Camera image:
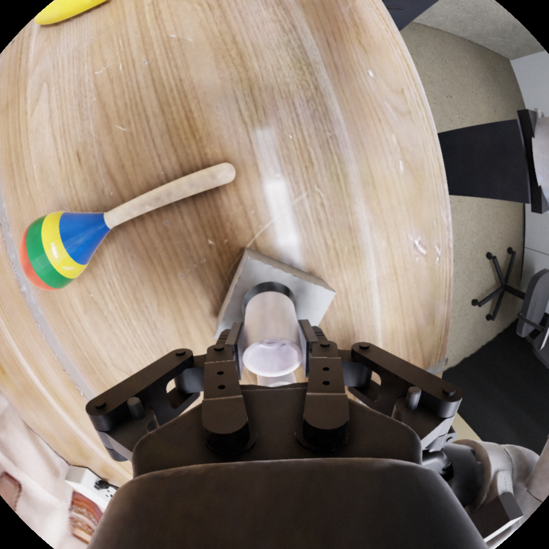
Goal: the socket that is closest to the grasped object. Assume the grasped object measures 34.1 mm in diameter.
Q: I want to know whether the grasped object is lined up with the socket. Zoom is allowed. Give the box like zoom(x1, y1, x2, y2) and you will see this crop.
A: zoom(220, 260, 330, 370)
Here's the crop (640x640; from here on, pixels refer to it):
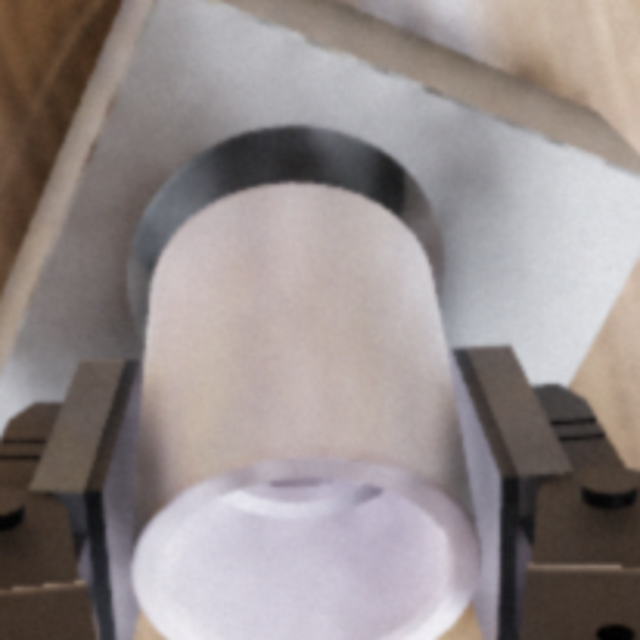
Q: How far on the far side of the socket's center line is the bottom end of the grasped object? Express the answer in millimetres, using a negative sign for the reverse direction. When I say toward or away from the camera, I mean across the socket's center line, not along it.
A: 0.0
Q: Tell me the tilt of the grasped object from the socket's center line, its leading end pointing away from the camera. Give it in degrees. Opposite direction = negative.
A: -11
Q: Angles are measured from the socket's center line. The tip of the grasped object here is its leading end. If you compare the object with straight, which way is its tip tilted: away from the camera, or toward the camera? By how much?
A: Toward the camera, 11 degrees
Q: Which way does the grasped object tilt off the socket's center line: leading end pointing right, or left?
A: Right
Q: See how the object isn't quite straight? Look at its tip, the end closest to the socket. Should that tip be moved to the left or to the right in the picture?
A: Left
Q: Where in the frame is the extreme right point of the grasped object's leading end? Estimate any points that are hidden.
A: [431, 271]
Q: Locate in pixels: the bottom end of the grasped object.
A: [292, 298]
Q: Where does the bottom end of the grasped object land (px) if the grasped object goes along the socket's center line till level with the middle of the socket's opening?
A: [286, 278]
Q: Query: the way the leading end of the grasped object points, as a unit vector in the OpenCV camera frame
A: [-0.05, -0.50, 0.87]
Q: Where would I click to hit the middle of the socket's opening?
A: [288, 278]
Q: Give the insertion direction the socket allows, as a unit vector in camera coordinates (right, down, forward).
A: [-0.14, -0.30, 0.95]
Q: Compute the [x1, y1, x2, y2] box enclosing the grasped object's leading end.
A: [150, 180, 431, 402]
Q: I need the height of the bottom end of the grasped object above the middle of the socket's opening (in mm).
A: 5.5
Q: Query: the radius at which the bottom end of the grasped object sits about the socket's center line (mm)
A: 0.2
